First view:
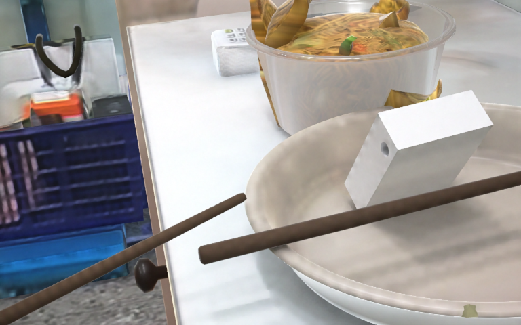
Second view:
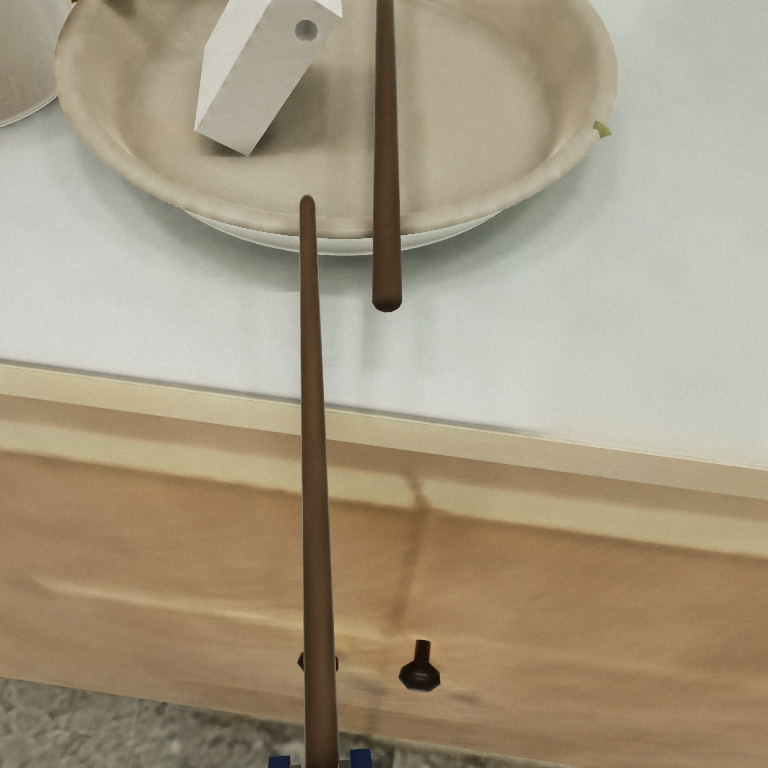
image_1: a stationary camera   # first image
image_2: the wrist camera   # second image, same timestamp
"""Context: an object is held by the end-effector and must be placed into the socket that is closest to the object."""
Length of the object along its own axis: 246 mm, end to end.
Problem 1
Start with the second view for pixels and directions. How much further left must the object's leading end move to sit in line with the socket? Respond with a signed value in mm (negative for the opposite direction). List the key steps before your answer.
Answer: Leading end at (307, 197), socket at (306, 31)
Gap along the axis ≈ 67.1 mm
Pushed straight in, it lands at (305, 46)
Its miss has a component of 0.5 px left
Scale that way ≈ 3.3 px/mm
Offset = 0.5 / 3.3 = 0.2 mm
So: -0.2
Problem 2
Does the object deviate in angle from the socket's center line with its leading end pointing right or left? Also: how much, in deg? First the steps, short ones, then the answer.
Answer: Leading end at (307, 197)
50 mm back along its center line: (312, 381)
If it were straight, that would be at (308, 358)
The difference has a component of 3.6 px right
At about 4.46 px/mm, that's 3.6 / 4.46 = 0.8 mm
Its rear end leans asin(0.8 / 50) = 1° that way, so its leading end points left
So: Left, 1°
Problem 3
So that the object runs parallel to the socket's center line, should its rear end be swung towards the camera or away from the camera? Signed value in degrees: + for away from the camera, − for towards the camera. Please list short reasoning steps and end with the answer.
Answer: Leading end at (307, 197)
50 mm back along its center line: (312, 381)
If it were straight, that would be at (308, 358)
The difference has a component of 28.6 px away from the camera
At about 2.47 px/mm, that's 28.6 / 2.47 = 11.6 mm
Its rear end leans asin(11.6 / 50) = 13° that way, so its leading end points towards the camera
So: -13
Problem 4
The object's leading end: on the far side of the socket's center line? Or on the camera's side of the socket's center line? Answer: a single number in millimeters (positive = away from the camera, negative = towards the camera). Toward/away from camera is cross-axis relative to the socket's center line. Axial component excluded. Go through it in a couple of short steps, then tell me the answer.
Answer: The second view: leading end at (307, 197), socket at (306, 31)
The first view: leading end at (245, 195), socket at (384, 149)
Let g be the gap along the axis, d the offset away from the second view's camera, and s the offset to the right in the second view
s ≈ -0.1 mm
In the second view it looks 38.2 mm out along the axis: 0.51 g + 0.86 d = 38.2
In the first view it looks 60.7 mm out along the axis: 0.89 g + 0.24 d - 0.39 s = 60.7
Solving: g = 66.9 mm, d = 4.8 mm
So: 4.8
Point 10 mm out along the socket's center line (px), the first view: (364, 154)
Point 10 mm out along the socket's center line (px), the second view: (306, 50)
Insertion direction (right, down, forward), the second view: [-0.06, -0.84, 0.54]
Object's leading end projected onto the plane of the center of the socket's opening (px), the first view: (384, 158)
